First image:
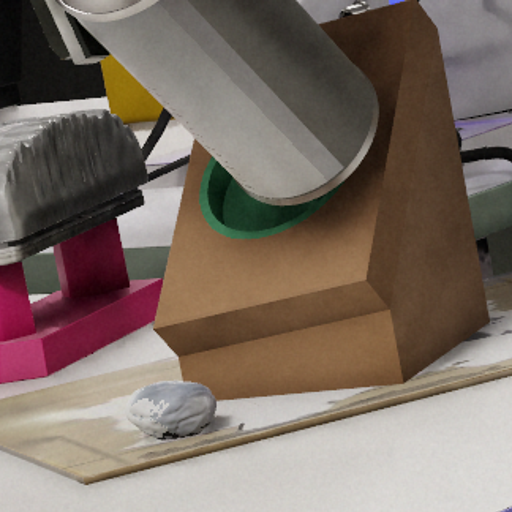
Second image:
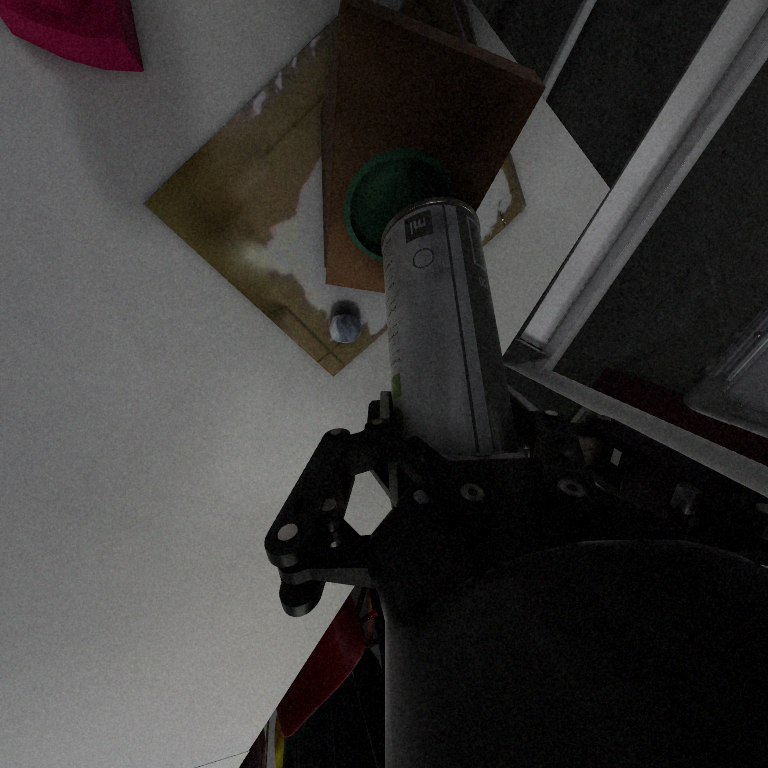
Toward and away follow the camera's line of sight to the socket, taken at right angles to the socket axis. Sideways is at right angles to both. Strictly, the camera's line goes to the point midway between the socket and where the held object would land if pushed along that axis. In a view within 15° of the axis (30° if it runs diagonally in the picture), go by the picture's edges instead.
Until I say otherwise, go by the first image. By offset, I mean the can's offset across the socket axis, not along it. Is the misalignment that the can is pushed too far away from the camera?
No
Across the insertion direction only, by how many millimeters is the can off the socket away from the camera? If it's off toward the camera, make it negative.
-14 mm
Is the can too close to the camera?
Yes.
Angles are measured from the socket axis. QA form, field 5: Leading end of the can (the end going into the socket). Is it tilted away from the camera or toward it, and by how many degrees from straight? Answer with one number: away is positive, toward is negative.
10°
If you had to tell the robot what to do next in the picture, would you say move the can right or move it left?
I'd say move it left.
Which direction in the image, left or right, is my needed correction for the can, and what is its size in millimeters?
Left, 15 mm
